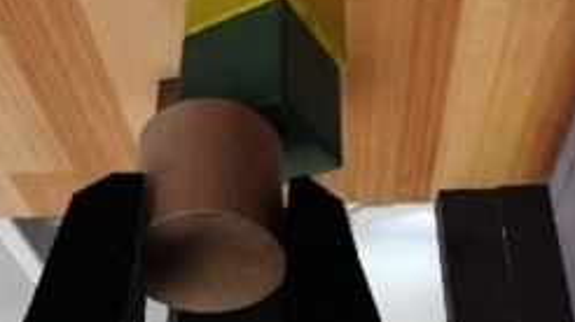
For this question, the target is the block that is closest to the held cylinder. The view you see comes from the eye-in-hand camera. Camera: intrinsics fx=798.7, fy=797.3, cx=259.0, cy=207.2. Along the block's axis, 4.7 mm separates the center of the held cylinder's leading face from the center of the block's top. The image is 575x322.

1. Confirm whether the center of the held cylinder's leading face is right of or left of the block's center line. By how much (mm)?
10.3 mm left

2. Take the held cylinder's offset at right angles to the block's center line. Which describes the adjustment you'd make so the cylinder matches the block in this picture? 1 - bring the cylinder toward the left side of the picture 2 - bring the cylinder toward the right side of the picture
2

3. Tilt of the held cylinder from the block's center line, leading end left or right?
Left

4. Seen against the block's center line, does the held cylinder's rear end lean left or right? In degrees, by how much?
2° right

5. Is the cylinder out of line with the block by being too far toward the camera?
Yes

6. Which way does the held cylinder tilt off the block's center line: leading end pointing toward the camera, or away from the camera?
Away

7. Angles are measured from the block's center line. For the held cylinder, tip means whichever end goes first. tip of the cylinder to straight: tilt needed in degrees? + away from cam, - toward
-12°

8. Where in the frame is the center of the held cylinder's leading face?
(209, 152)

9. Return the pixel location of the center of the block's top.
(260, 156)

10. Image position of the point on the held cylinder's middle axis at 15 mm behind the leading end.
(207, 208)

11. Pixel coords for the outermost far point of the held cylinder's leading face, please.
(209, 201)

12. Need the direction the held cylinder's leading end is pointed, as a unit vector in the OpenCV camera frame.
[-0.02, -0.74, 0.67]

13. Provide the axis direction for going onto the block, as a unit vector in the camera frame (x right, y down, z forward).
[0.02, -0.86, 0.50]

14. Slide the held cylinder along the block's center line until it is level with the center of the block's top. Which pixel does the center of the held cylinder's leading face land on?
(210, 133)

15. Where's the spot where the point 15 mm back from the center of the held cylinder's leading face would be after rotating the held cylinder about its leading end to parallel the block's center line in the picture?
(205, 218)

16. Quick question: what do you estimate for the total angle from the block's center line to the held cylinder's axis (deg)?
12
